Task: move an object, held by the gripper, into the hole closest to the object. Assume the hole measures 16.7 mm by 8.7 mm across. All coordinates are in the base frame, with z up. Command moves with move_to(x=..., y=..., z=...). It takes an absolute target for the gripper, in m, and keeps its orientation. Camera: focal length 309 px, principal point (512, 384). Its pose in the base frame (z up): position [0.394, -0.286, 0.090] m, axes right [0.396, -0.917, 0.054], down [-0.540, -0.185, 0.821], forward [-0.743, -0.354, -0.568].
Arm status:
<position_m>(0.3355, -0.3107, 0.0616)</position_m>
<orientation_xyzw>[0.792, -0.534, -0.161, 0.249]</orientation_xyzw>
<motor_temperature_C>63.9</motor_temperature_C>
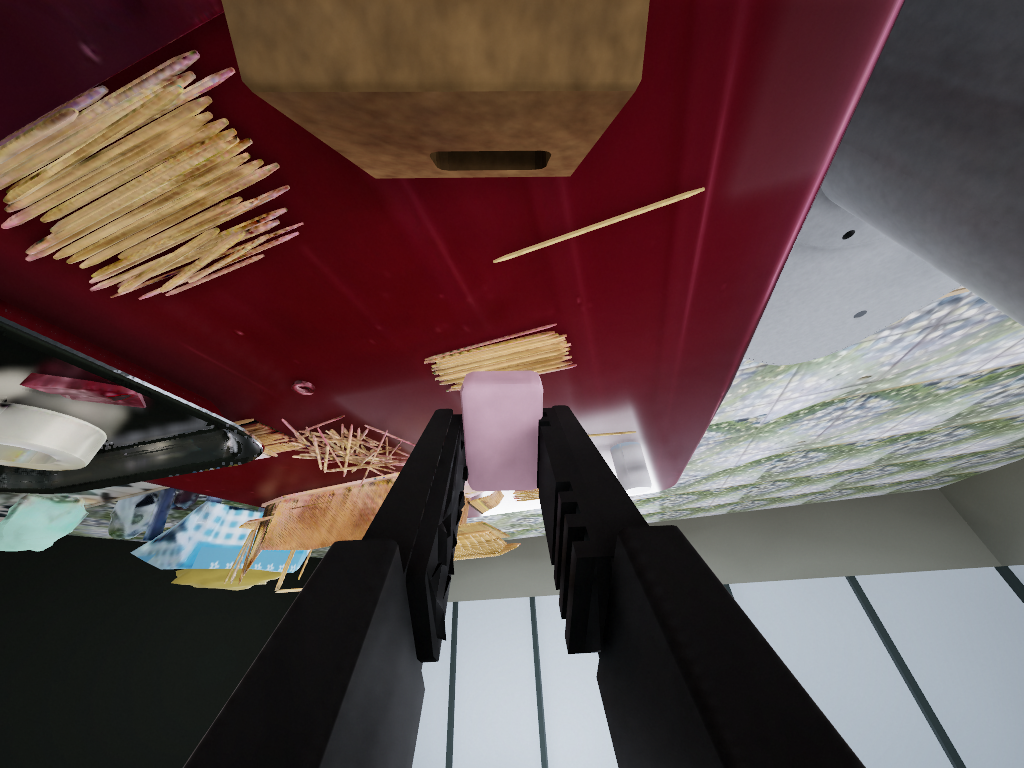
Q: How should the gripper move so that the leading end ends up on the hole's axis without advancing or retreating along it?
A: move_to(x=0.3376, y=-0.3092, z=0.0652)
